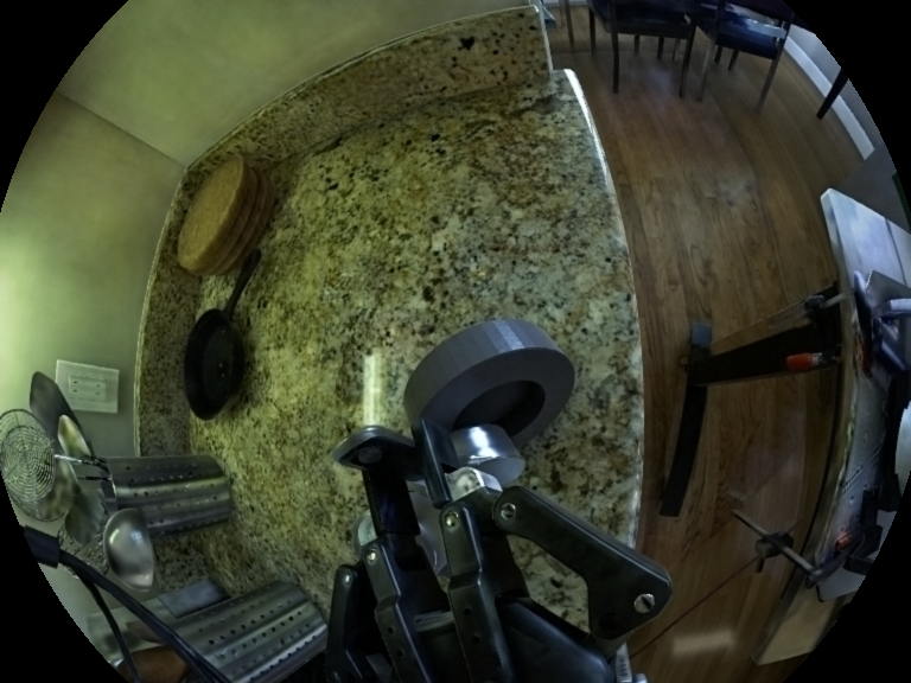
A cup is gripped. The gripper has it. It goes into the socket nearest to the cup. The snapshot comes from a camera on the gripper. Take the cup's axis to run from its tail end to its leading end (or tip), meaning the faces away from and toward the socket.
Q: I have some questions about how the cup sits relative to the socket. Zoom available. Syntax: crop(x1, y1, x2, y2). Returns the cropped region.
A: crop(320, 320, 610, 610)
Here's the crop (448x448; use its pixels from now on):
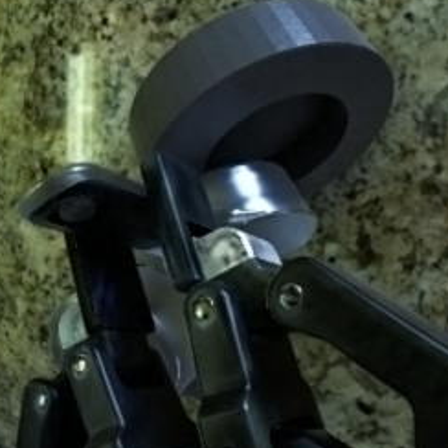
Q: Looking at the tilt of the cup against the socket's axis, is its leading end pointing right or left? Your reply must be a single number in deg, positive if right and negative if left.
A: 1
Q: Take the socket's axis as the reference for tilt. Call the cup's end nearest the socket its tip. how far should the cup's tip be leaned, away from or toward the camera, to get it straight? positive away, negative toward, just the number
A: +3°
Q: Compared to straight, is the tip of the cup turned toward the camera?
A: Yes
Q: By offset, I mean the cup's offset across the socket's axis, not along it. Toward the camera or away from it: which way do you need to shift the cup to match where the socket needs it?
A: Toward
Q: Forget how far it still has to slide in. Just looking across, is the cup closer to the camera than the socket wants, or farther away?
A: farther away
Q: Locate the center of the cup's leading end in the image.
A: (222, 198)
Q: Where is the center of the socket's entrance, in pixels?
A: (279, 150)
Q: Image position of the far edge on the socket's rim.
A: (291, 184)
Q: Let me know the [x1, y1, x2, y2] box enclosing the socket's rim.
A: [203, 92, 348, 197]
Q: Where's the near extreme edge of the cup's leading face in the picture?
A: (204, 170)
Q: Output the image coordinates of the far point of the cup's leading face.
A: (237, 219)
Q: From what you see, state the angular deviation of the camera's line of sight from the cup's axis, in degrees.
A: 65
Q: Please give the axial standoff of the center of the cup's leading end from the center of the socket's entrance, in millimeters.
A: 4.8
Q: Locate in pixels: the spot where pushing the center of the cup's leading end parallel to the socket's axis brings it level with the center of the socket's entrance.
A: (218, 188)
